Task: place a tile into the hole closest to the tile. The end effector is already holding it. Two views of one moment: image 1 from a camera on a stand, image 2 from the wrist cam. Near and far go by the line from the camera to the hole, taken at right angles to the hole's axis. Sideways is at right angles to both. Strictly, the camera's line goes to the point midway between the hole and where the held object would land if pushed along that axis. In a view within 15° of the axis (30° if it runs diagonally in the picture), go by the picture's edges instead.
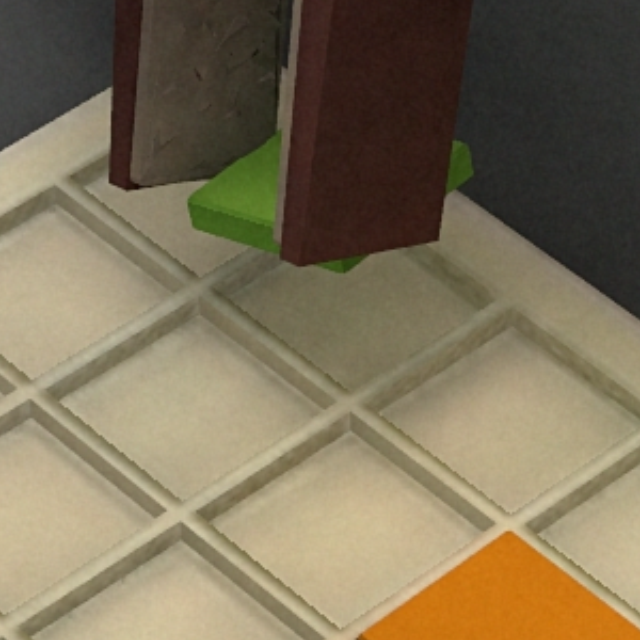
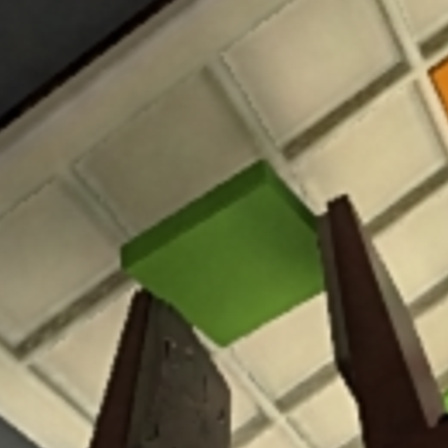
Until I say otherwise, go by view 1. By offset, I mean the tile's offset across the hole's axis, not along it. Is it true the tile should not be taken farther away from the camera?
No

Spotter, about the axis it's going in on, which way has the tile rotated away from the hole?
Counterclockwise

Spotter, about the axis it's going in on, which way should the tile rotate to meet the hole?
Clockwise

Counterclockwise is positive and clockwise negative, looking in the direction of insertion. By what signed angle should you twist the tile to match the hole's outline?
-9°

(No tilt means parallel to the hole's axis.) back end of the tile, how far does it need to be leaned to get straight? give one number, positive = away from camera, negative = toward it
-12°

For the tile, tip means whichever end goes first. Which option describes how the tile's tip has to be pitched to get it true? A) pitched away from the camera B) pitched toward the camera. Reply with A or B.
A

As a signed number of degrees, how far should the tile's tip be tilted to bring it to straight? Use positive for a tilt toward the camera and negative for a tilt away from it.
-12°

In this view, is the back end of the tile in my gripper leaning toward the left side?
Yes

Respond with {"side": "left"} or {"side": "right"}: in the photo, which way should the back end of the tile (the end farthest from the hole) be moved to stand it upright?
{"side": "right"}

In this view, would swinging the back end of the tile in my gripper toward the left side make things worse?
Yes

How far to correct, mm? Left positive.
-3 mm
